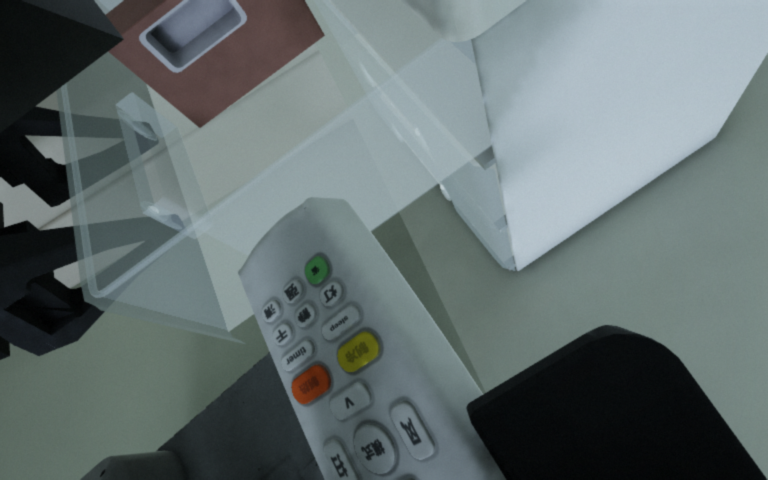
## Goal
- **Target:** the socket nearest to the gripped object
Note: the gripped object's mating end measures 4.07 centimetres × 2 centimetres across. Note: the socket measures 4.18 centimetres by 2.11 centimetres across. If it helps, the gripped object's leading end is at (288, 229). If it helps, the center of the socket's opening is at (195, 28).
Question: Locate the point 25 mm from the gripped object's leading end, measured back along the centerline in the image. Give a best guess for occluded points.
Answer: (325, 298)

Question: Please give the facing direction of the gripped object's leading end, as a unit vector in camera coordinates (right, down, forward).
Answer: [-0.50, -0.82, 0.27]

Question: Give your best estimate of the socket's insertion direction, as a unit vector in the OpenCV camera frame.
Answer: [-0.46, -0.74, 0.50]

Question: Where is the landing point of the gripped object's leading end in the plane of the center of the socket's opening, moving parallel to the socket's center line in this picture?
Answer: (192, 24)

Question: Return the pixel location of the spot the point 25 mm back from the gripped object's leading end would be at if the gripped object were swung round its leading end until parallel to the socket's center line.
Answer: (318, 294)

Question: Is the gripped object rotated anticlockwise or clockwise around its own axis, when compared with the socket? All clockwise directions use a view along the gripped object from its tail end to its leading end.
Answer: Anticlockwise

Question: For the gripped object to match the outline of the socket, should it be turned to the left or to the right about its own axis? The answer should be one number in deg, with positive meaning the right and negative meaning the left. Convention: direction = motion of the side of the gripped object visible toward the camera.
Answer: 24

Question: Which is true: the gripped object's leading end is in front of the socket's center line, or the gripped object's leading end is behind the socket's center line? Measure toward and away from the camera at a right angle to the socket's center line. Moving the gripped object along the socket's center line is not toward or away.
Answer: In front

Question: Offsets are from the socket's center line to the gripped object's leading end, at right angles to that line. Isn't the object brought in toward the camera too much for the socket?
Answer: Yes

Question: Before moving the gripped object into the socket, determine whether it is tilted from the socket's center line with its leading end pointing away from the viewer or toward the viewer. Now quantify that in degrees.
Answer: 14° toward

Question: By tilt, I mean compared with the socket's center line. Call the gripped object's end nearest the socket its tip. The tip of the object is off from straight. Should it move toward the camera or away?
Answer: away

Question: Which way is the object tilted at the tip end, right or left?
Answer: Left

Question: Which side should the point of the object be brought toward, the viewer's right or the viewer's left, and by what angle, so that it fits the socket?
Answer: The viewer's right, 3°

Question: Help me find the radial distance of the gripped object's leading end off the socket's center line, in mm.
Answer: 1.9
